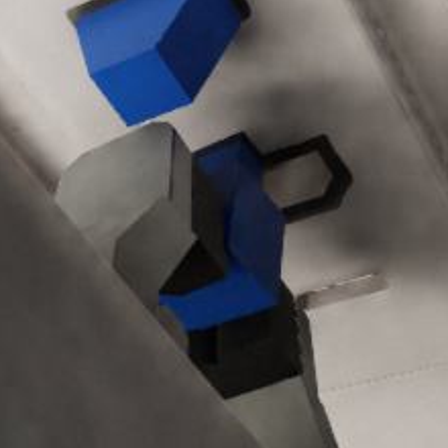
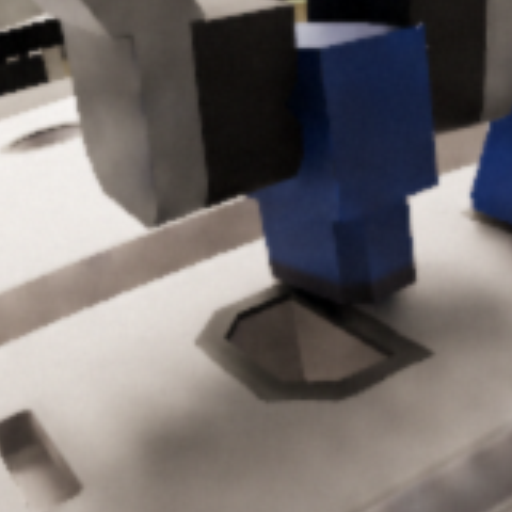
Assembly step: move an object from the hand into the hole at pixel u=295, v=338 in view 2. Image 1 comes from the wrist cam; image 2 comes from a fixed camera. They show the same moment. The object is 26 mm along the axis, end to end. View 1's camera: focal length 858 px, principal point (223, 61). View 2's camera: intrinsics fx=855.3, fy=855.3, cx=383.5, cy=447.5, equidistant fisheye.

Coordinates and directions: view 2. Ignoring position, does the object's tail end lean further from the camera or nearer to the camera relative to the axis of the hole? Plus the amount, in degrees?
further, 2°

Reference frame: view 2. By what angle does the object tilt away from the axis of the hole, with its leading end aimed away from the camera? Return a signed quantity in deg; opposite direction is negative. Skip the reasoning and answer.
-2

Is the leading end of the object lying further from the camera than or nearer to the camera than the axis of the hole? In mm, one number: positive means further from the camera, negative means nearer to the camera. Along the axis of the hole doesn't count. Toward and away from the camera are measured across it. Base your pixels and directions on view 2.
10

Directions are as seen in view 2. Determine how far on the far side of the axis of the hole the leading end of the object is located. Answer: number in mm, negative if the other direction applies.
10

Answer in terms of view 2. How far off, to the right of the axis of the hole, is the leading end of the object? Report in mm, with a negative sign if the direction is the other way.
5

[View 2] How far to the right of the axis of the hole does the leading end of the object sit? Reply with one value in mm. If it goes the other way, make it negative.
5
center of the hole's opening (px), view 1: (277, 189)
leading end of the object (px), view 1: (213, 166)
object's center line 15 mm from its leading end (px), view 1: (199, 237)
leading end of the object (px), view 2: (335, 276)
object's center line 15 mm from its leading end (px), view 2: (316, 140)
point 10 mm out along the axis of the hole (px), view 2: (279, 243)
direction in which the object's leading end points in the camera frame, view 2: [0.11, 0.81, 0.57]
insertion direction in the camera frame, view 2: [0.09, 0.79, 0.60]
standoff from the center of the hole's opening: 1 mm
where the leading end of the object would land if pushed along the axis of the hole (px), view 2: (336, 284)
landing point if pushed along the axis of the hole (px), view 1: (213, 162)
